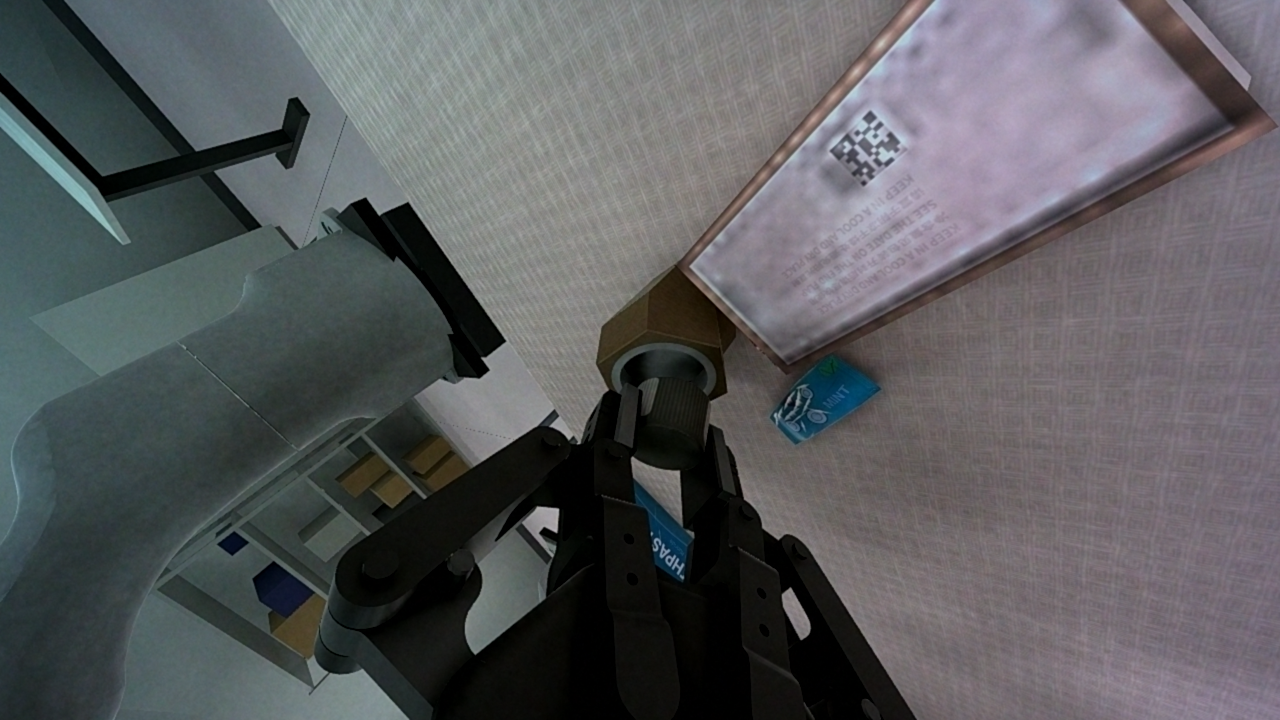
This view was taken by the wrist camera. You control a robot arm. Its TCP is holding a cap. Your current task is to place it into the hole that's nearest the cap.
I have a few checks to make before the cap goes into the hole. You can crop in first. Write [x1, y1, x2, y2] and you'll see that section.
[570, 310, 760, 500]
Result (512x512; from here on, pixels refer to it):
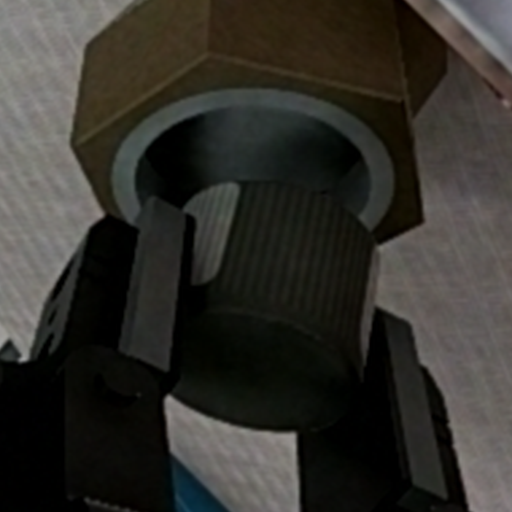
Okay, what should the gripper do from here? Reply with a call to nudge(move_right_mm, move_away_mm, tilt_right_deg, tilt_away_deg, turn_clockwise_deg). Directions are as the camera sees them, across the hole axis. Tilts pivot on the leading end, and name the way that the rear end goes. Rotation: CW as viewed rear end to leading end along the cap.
nudge(-3.8, -4.4, 11, -1, 0)
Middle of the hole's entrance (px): [251, 188]
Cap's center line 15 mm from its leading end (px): [258, 329]
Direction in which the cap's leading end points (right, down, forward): [0.23, -0.73, 0.65]
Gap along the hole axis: 7.3 mm
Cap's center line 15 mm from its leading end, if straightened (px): [278, 330]
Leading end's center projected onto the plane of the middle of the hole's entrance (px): [277, 206]
